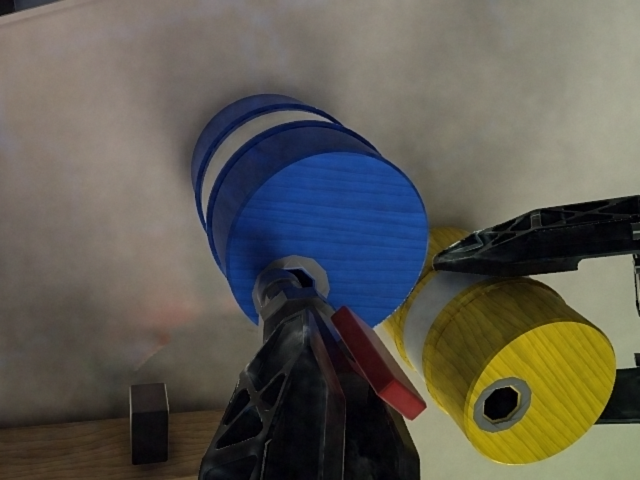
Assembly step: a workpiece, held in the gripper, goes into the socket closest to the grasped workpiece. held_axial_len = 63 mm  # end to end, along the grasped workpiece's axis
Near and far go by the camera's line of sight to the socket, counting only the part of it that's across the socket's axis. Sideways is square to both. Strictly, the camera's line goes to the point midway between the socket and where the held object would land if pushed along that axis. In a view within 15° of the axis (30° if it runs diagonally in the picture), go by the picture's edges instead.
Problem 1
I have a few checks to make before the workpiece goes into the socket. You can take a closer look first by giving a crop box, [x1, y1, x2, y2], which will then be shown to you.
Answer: [200, 220, 350, 370]
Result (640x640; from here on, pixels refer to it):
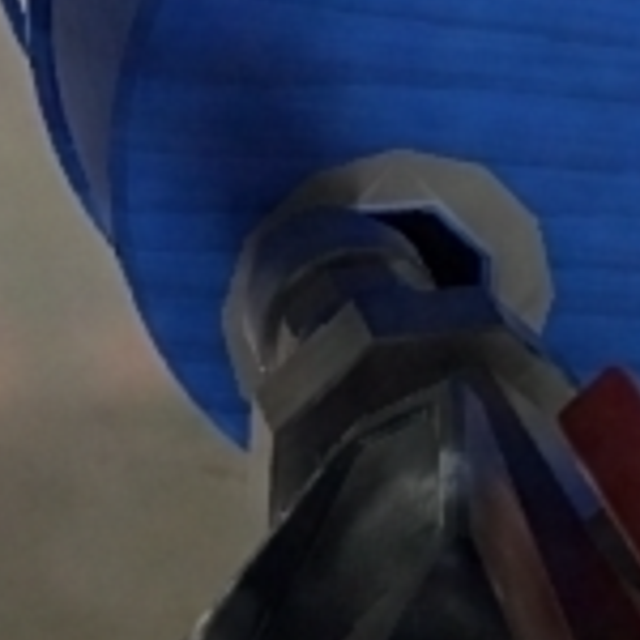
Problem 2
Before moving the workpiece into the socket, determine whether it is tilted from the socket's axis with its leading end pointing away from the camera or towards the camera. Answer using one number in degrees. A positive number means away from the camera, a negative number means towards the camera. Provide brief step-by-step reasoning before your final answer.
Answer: If it were straight, the workpiece would be seen about 28° from end-on
It's seen about 34° from end-on
Its rear end leans 34 - 28 = 6° away from the camera, so its leading end points towards the camera
So: -6
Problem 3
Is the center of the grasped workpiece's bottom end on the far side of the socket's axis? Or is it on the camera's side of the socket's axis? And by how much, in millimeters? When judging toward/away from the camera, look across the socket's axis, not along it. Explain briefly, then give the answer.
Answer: Leading end at [317, 269], socket at [390, 307]
Gap along the axis ≈ 2.2 mm
Pushed straight in, it lands at [310, 254]
Its miss has a component of 84.1 px towards the camera
Scale that way ≈ 13.36 px/mm
Offset = 84.1 / 13.36 = 6.3 mm
So: Camera's side, 6.3 mm
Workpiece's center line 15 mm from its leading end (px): [385, 392]
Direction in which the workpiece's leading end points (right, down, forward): [-0.33, -0.44, 0.84]
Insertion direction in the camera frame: [-0.28, -0.36, 0.89]
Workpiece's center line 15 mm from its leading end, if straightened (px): [372, 374]
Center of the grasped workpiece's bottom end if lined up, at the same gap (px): [398, 321]
